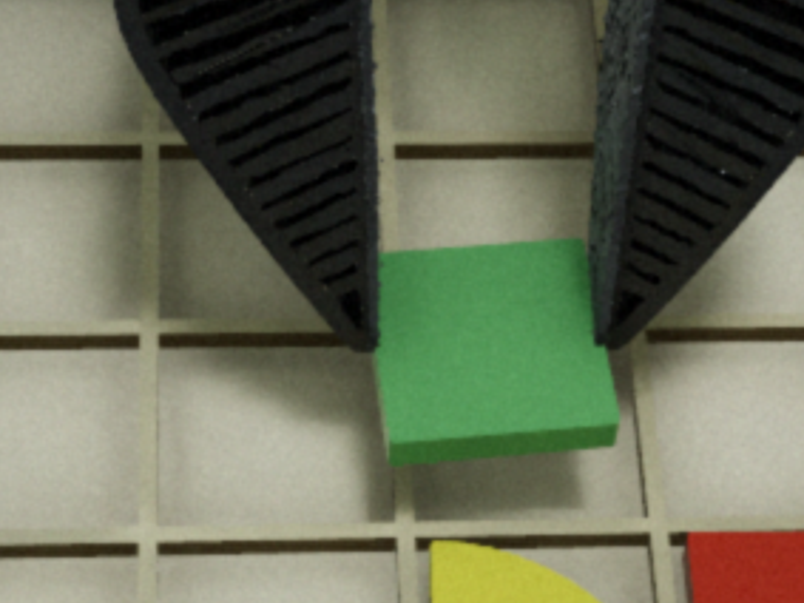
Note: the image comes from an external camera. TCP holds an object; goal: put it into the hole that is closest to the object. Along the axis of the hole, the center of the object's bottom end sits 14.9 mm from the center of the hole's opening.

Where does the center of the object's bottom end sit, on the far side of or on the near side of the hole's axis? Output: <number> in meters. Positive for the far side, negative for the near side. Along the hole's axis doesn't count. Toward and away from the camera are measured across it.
-0.0023

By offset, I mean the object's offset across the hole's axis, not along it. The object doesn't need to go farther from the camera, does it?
Yes, it does.

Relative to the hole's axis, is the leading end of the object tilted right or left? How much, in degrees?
0°

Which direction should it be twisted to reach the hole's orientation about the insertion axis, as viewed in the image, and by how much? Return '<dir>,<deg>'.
clockwise,5

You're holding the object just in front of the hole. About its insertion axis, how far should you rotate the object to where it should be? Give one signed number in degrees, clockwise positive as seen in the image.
+5°

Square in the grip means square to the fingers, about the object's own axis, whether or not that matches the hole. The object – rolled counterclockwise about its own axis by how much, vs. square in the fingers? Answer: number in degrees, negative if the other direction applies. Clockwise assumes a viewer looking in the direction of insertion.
5
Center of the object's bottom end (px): (486, 361)
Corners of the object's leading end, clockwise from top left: (359, 278), (578, 261), (616, 446), (388, 466)
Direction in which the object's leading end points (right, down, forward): [-0.08, 0.53, 0.84]
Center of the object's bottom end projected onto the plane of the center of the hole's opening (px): (477, 432)
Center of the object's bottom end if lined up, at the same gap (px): (534, 351)
